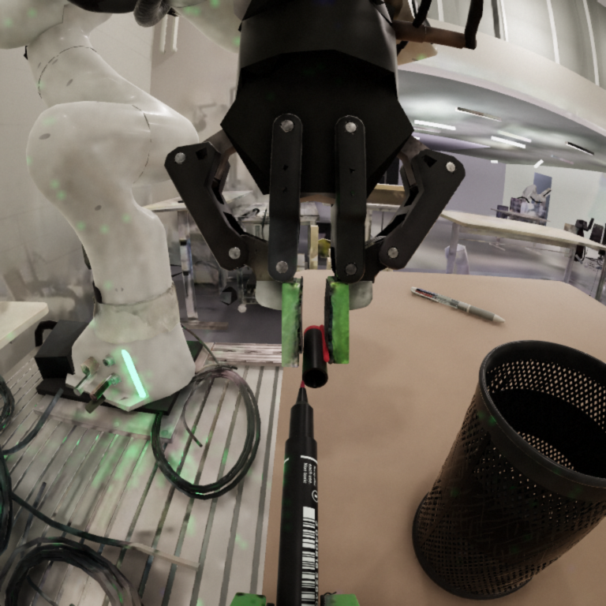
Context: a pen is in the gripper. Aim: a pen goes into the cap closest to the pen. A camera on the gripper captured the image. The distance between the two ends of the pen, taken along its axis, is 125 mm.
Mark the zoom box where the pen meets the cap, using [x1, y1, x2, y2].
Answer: [270, 330, 370, 430]
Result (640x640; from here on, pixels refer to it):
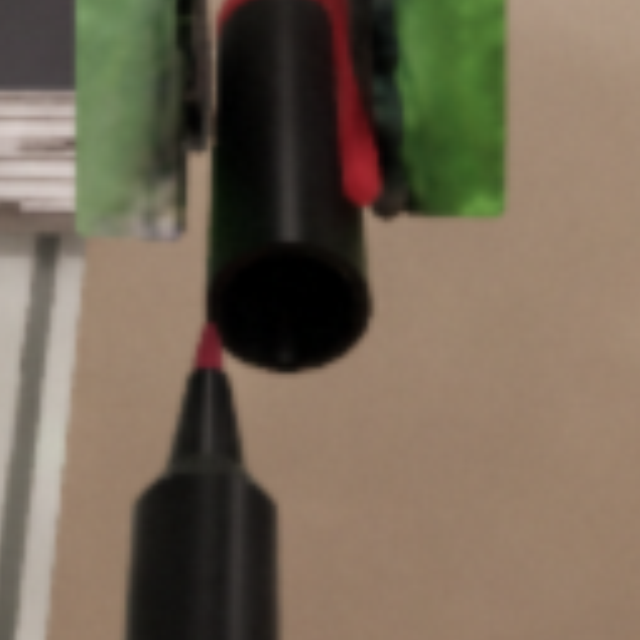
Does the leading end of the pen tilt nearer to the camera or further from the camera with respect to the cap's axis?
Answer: nearer
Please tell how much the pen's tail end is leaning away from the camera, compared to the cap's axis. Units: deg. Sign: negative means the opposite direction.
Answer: 7.1
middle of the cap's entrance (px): (288, 309)
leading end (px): (209, 324)
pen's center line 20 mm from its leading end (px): (204, 571)
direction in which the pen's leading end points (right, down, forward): [0.01, -0.52, 0.86]
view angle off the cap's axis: 37.7°
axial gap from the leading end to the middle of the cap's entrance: 2 mm
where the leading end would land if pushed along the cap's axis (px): (210, 303)
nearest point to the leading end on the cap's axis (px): (288, 330)
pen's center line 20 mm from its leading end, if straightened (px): (203, 542)
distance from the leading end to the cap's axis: 5 mm
